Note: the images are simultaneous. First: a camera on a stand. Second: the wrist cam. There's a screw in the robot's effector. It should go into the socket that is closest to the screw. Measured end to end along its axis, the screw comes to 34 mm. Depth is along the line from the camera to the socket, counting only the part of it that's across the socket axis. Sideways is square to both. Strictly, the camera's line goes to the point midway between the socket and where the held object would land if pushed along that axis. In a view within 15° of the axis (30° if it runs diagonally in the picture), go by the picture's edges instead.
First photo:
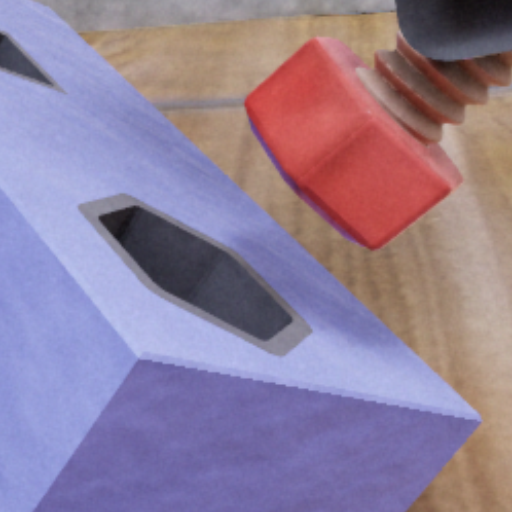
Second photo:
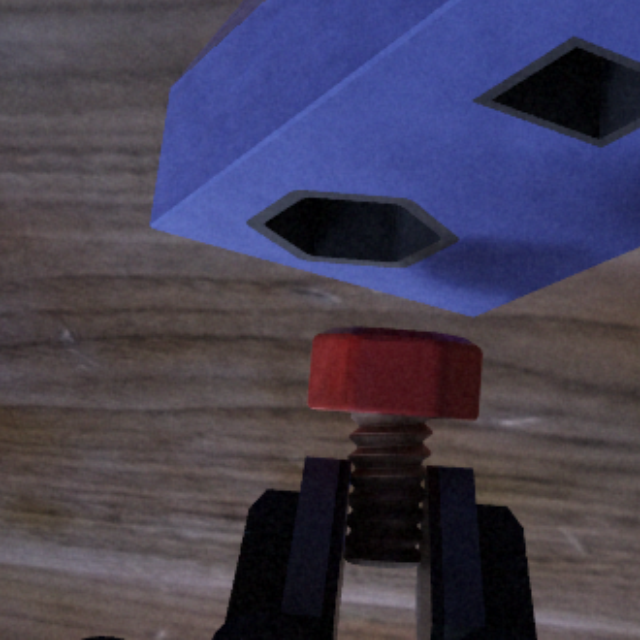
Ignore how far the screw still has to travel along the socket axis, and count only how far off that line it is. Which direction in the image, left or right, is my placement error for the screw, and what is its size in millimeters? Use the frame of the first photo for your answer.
Right, 5 mm
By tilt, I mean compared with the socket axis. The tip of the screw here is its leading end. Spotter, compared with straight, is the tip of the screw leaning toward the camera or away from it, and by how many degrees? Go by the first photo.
Away from the camera, 2°
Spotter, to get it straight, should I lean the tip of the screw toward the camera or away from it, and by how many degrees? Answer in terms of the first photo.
Toward the camera, 2°
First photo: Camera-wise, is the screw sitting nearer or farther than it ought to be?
farther
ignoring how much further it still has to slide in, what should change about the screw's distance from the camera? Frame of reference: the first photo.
make it closer
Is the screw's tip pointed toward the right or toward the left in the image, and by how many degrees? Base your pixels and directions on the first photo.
Toward the left, 14°
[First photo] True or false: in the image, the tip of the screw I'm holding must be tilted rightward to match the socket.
True
